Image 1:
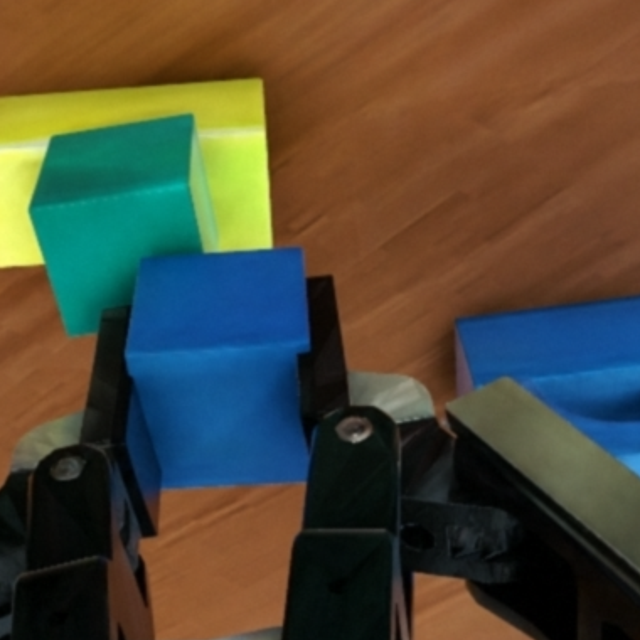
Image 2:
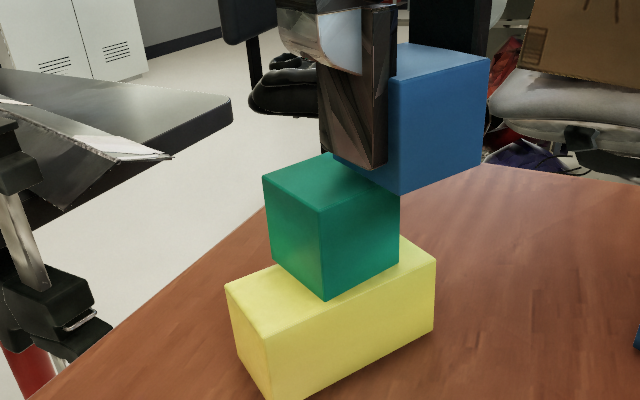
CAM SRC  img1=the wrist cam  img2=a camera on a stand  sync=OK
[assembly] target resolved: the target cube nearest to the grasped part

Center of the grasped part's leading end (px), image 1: [228, 319]
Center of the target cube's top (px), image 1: [125, 265]
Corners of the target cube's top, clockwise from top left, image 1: [25, 208], [189, 183], [218, 318], [67, 339]
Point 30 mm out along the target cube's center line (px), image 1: [110, 366]
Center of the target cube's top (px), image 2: [329, 175]
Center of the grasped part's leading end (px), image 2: [404, 162]
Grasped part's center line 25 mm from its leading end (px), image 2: [405, 73]
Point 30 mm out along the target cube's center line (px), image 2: [323, 70]
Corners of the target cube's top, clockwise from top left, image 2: [259, 174], [338, 147], [402, 175], [318, 211]
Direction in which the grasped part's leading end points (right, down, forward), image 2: [0.07, 0.87, 0.49]
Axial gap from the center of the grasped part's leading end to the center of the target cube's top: 3.0 mm
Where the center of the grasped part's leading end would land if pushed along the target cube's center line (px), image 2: [403, 171]
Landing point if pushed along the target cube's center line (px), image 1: [228, 310]
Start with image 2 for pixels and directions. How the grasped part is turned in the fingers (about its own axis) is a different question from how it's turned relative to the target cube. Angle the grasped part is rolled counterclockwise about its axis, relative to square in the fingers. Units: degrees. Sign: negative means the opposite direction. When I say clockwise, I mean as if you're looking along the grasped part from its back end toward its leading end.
-6
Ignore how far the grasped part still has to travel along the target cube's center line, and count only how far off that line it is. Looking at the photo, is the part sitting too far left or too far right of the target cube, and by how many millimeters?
Too far right, 21.1 mm
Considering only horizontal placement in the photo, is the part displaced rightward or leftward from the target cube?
It's displaced rightward.
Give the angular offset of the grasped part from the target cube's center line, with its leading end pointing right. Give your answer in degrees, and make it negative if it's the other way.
0
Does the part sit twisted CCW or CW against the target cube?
It sits twisted 5° CW.
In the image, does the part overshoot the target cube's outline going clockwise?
Yes.
